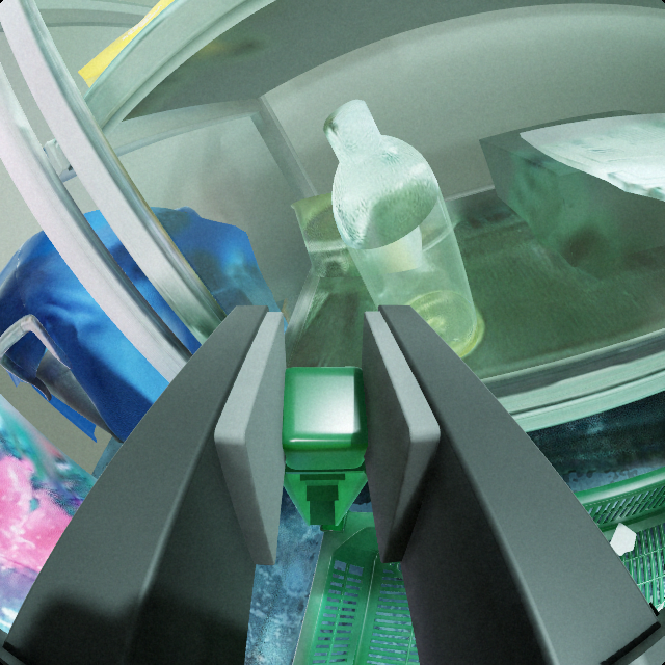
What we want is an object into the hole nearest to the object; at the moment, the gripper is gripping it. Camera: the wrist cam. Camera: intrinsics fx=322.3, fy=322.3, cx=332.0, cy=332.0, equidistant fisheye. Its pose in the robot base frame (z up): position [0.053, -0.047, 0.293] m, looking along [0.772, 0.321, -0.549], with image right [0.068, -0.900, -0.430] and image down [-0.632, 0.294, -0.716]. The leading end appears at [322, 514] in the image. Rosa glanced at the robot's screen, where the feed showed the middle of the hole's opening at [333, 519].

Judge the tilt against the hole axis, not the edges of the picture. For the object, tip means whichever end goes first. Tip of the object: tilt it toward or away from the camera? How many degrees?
Toward, 30.2°
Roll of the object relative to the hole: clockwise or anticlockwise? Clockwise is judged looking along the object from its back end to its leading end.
Anticlockwise
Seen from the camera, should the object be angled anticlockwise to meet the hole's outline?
No
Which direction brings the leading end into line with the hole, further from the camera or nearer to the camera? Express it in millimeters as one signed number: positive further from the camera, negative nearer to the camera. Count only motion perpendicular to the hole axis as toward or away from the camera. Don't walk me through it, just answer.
+1
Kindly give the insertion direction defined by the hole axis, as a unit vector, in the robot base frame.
[0.00, 0.00, -1.00]
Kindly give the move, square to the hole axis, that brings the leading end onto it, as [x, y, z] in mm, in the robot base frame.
[1.6, -0.3, 0.0]
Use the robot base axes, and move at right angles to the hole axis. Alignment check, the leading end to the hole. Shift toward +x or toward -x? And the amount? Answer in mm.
+x, 2 mm
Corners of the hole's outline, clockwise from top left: [325, 508], [345, 509], [341, 530], [321, 528]
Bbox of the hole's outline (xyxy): [321, 508, 345, 530]
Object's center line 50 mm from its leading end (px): [322, 506]
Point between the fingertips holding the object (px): [323, 371]
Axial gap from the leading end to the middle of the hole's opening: 19 mm
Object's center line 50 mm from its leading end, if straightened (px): [286, 489]
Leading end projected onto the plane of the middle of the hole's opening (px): [332, 521]
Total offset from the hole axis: 2 mm
